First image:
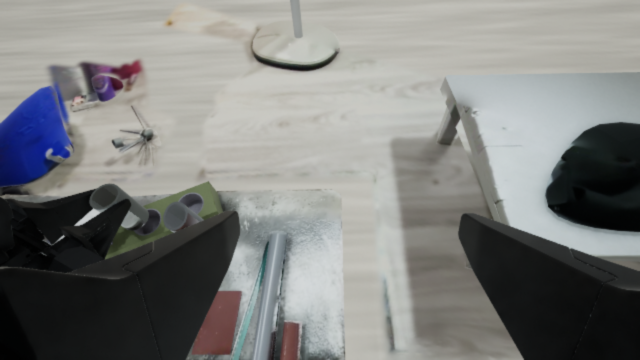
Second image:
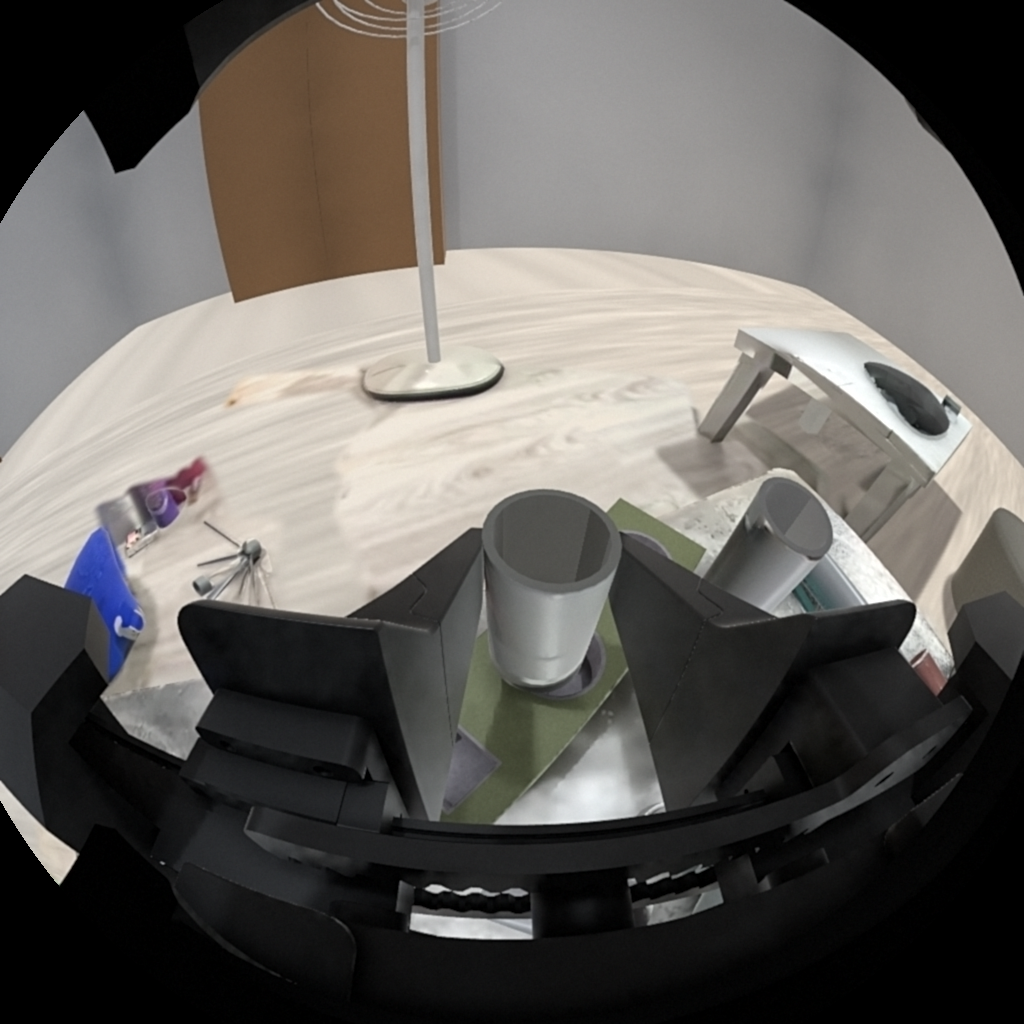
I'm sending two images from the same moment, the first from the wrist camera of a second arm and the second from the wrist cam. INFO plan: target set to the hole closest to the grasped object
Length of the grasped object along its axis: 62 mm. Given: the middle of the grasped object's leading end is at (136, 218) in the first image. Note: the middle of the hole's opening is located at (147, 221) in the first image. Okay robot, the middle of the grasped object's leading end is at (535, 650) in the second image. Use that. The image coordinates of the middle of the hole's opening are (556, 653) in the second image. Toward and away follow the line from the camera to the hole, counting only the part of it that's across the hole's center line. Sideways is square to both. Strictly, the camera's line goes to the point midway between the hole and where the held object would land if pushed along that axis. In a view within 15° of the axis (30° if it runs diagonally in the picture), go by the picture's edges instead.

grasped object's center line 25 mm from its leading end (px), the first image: (124, 210)
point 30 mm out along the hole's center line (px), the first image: (133, 213)
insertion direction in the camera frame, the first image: [0.04, 0.50, 0.87]
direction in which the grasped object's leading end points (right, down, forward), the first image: [0.01, 0.53, 0.85]
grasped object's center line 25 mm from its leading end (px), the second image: (541, 615)
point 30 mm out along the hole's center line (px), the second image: (565, 617)
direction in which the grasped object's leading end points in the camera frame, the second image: [-0.02, 0.71, 0.70]
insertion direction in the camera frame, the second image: [-0.01, 0.68, 0.73]
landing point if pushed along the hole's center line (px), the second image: (534, 661)
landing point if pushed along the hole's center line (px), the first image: (140, 221)

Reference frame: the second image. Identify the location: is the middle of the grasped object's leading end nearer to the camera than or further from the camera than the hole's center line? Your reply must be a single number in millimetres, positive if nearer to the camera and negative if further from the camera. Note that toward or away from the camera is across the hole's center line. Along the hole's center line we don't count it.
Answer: 5.0

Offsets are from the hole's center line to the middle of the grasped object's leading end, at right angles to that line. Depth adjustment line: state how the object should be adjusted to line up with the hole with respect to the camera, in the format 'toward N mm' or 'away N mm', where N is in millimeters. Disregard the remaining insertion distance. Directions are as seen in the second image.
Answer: away 5.0 mm

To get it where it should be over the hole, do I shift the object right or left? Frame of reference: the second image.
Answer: right

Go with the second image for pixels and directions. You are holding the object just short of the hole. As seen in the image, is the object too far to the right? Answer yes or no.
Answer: No

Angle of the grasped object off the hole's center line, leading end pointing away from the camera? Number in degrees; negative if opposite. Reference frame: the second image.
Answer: -2

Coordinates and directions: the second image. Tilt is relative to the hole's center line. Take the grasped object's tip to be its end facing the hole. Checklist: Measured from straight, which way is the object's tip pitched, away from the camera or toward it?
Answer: The tip is pitched 2° toward the camera.
